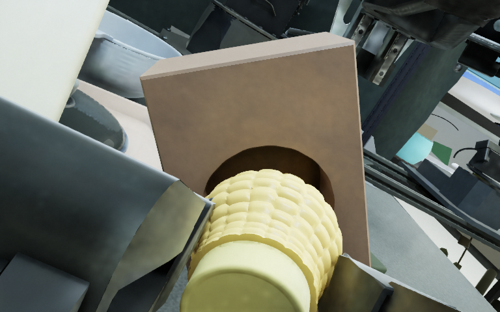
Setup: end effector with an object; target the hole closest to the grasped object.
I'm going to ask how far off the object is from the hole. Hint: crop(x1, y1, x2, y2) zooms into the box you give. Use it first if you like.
crop(100, 52, 360, 312)
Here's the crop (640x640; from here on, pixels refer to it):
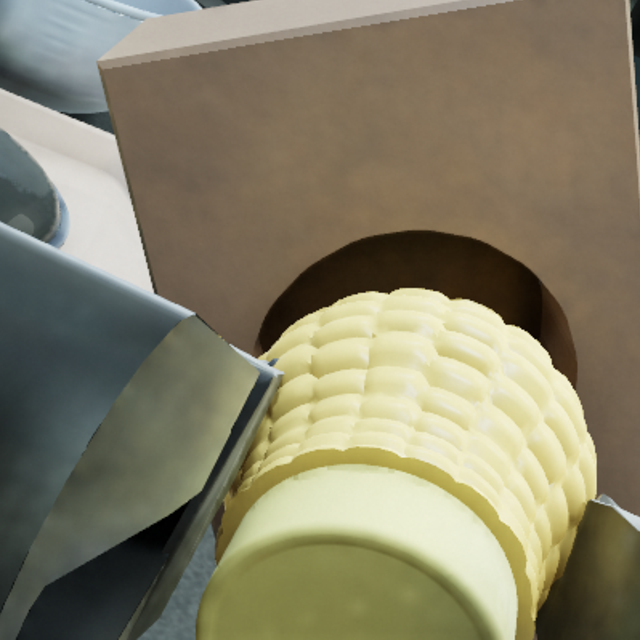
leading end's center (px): x=414, y=443
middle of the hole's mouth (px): x=413, y=386
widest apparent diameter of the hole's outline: 331 px
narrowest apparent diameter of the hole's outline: 294 px
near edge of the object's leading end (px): x=387, y=283
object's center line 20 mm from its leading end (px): x=383, y=548
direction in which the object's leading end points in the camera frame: [0.19, -0.33, 0.93]
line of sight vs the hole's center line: 27°
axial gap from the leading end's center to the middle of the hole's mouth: 13.7 mm
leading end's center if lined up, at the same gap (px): x=424, y=442
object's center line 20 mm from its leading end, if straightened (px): x=433, y=551
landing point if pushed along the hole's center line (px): x=405, y=387

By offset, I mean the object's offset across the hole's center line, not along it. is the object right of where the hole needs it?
no

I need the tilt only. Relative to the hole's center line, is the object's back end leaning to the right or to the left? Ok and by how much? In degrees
left, 13°

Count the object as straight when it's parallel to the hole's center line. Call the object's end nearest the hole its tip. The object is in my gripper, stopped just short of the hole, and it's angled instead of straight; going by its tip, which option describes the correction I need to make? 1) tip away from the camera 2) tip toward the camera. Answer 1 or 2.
2

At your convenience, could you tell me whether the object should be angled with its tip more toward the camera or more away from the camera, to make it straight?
Toward
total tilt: 14°
